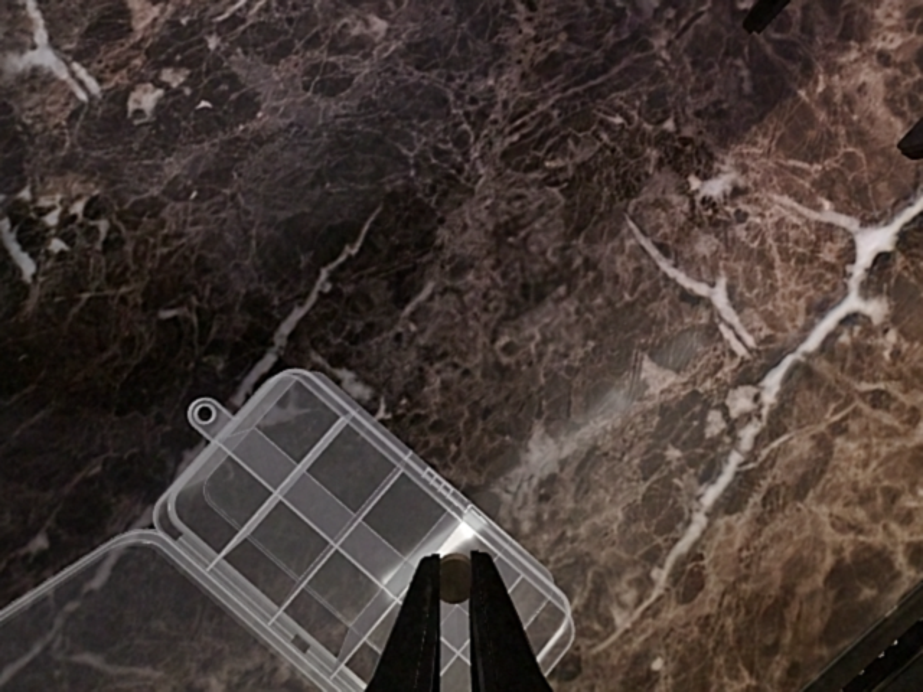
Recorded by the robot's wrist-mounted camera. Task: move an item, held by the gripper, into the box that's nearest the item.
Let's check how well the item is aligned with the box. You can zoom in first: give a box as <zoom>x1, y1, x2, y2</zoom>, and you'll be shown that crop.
<zoom>260, 282, 670, 692</zoom>
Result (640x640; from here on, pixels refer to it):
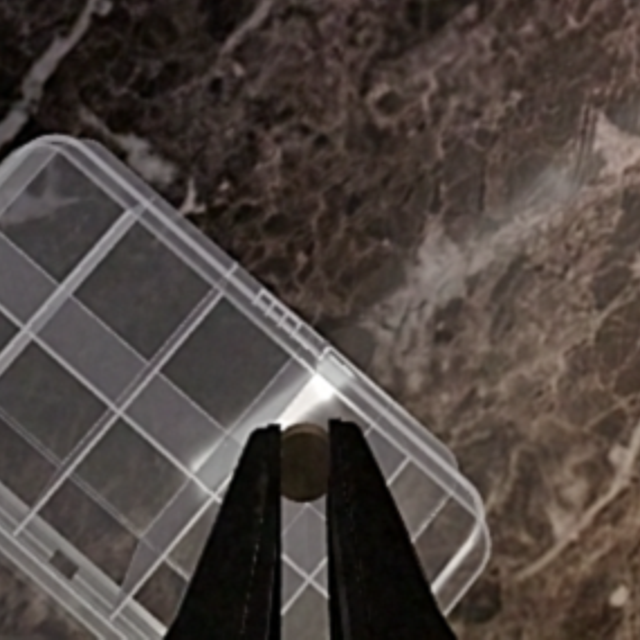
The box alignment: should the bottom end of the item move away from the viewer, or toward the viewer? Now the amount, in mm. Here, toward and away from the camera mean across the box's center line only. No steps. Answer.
toward, 3.4 mm
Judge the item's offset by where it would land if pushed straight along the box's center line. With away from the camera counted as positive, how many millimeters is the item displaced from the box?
3.4 mm
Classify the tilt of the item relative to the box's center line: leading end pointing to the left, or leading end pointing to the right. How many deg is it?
0 deg
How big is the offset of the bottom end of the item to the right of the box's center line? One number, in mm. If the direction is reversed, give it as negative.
17.5
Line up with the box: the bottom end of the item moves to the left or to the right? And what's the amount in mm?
left, 17.5 mm
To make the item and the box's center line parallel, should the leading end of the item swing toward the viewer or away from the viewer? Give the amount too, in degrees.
0 deg
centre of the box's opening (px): (218, 393)
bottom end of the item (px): (303, 451)
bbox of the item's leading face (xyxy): [270, 417, 335, 484]
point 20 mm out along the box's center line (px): (197, 462)
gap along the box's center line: 9.0 mm
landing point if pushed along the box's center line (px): (303, 421)
